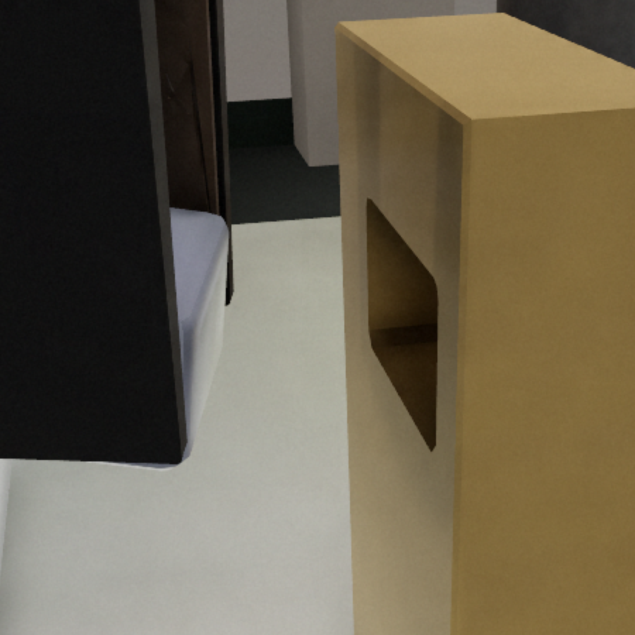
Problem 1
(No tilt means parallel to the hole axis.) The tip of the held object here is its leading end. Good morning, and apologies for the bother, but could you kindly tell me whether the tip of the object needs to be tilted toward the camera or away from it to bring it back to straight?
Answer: Away

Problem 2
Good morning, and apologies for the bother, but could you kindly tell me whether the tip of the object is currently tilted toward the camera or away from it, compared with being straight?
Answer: Toward

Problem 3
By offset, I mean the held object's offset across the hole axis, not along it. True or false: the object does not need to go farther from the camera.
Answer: False

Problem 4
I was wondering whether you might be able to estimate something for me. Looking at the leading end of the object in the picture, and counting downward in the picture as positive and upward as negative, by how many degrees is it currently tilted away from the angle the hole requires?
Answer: +13°

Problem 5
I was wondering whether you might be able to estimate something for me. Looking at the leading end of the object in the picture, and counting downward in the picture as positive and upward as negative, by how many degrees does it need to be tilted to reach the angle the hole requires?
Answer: -13°
